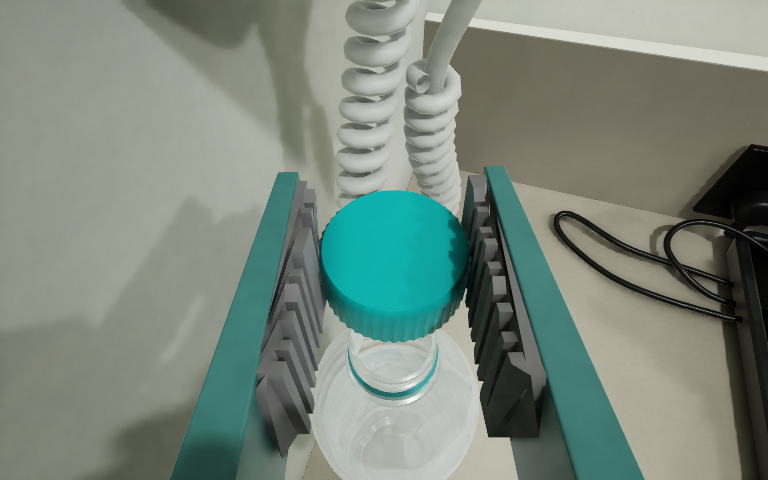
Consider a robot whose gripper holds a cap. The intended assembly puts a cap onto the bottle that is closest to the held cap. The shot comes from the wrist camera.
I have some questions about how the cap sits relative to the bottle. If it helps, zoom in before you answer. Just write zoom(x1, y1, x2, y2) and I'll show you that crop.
zoom(260, 130, 560, 430)
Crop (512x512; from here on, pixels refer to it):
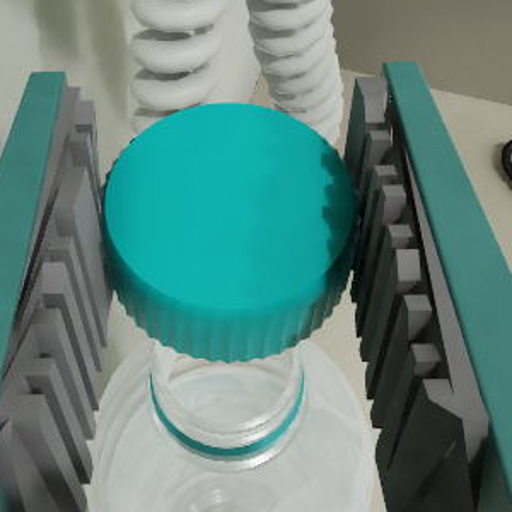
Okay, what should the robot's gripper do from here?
Move the cap 0.6 mm left and 1.8 mm away from the camera. Then slide it straight on.
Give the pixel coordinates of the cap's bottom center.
(228, 247)
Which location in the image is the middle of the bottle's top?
(226, 354)
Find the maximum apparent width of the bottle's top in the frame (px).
155
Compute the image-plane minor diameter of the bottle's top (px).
144
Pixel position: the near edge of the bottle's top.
(227, 433)
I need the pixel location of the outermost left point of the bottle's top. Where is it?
(149, 355)
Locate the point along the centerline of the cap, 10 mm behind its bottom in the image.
(228, 204)
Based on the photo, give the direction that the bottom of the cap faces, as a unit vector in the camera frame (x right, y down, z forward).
[0.02, 0.57, 0.82]
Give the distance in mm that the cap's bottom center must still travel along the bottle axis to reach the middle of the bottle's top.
42.3 mm
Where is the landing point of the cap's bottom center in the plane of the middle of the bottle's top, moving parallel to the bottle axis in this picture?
(229, 363)
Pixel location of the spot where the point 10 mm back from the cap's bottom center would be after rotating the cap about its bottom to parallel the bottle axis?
(228, 205)
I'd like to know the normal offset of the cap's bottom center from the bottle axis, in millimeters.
1.8
